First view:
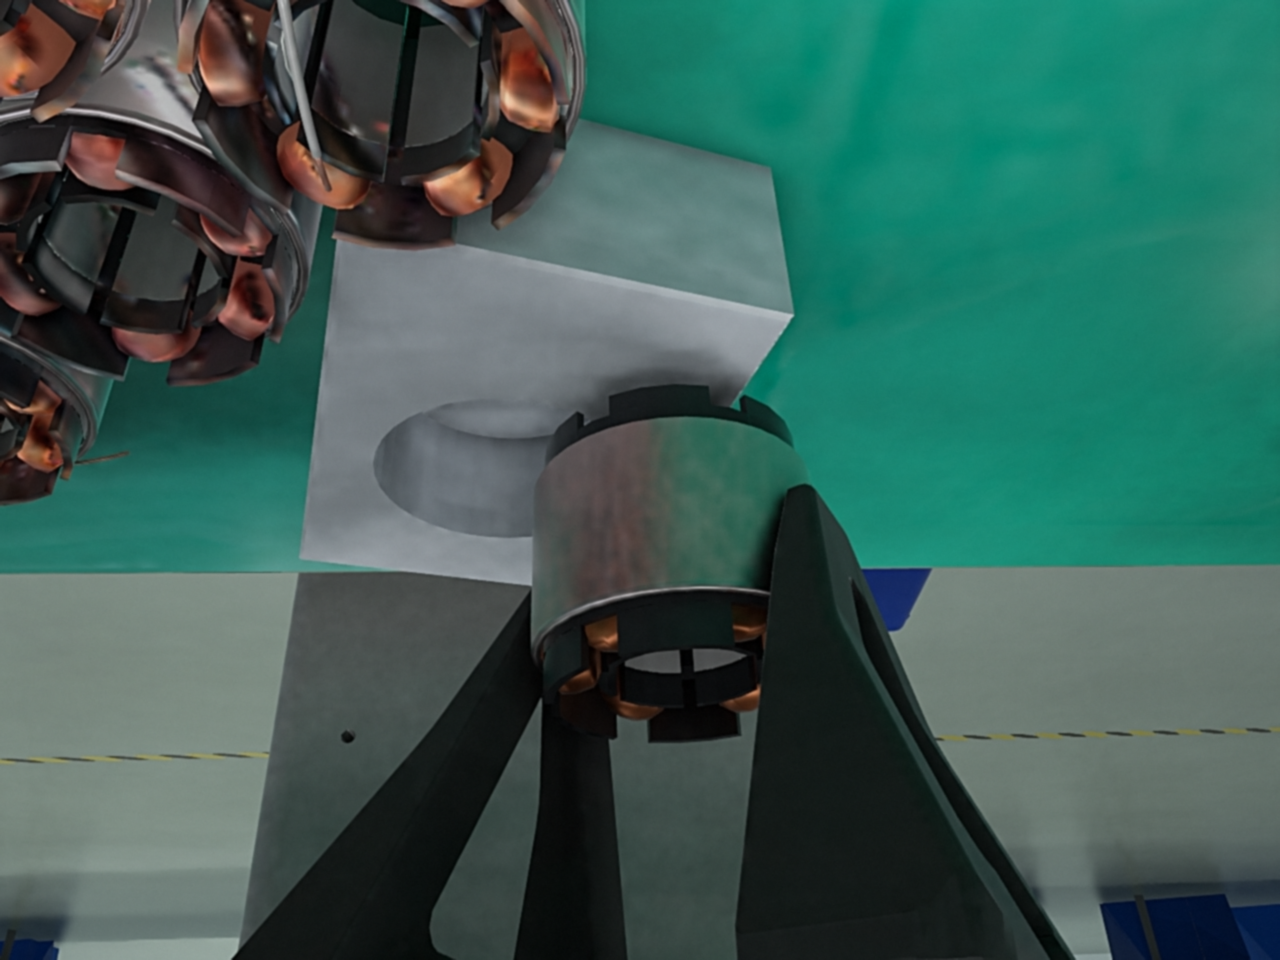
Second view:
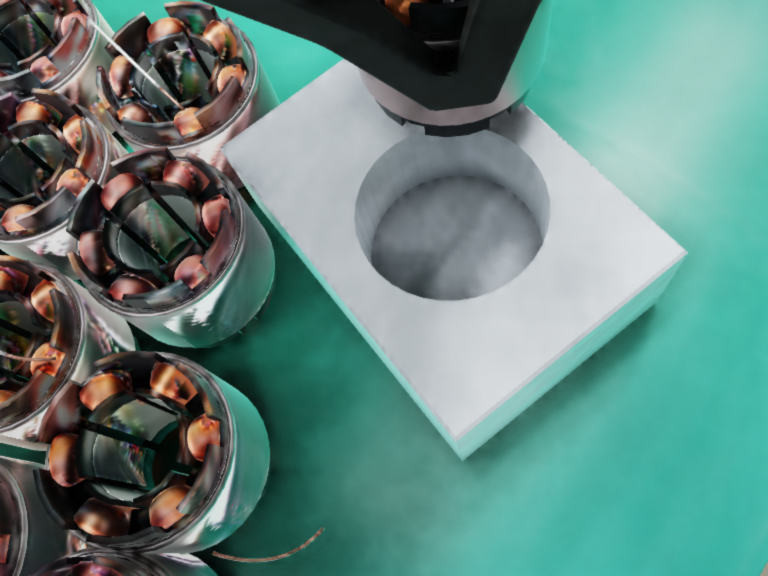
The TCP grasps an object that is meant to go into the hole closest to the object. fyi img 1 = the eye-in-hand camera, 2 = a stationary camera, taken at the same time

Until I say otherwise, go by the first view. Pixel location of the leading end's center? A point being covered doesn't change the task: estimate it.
[669, 459]

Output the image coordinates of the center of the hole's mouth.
[503, 475]

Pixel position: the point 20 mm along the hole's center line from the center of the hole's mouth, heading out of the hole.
[499, 572]

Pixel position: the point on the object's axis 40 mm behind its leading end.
[686, 693]

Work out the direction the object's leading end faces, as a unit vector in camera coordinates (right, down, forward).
[-0.05, -0.85, 0.53]

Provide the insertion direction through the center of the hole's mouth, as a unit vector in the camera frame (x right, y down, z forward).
[-0.04, -0.84, 0.54]

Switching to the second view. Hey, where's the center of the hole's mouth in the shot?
[450, 208]

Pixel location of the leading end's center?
[451, 65]

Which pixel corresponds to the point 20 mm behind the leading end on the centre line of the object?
[447, 5]

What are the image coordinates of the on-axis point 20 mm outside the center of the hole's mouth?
[445, 165]

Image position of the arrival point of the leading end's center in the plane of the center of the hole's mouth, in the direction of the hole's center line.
[453, 88]

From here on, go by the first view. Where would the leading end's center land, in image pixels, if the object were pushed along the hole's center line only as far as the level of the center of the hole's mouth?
[666, 413]

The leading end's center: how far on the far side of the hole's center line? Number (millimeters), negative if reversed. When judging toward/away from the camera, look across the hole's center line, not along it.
-19

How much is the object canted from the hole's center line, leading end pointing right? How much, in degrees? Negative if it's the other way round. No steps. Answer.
0

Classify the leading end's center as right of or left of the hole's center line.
right

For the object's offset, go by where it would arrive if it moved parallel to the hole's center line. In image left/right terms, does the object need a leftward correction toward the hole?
Yes

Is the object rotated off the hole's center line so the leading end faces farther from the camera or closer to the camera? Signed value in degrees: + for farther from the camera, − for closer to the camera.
-1

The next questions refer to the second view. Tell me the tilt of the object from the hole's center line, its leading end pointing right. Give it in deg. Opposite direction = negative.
-1

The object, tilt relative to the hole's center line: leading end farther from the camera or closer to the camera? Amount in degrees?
0°
